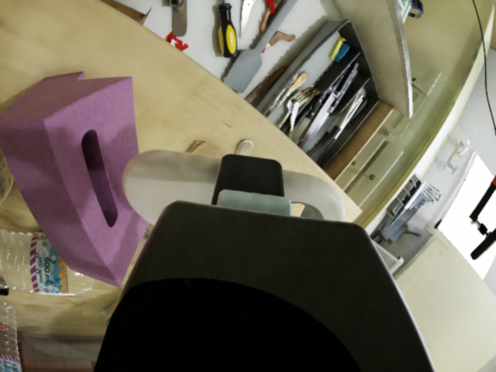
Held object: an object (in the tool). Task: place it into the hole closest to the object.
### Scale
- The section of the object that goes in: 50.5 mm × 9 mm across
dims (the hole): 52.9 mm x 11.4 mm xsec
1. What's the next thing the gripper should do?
Tilt the object's rear end 3 deg toward the top of the picture, pivoting on its leading end. Roll it 6 deg clockwise, as seen from its rear end. Shift the object 9.8 mm nearer to the camera. Then guide it straight in.
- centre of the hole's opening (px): [101, 184]
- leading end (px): [125, 188]
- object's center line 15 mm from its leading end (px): [151, 194]
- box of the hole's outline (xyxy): [81, 130, 117, 227]
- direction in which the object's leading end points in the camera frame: [-0.98, -0.18, 0.00]
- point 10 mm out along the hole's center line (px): [118, 187]

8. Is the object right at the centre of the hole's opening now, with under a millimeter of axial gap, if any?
no
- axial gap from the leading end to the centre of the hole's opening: 8.3 mm
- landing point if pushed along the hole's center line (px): [111, 185]
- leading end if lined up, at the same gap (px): [115, 186]
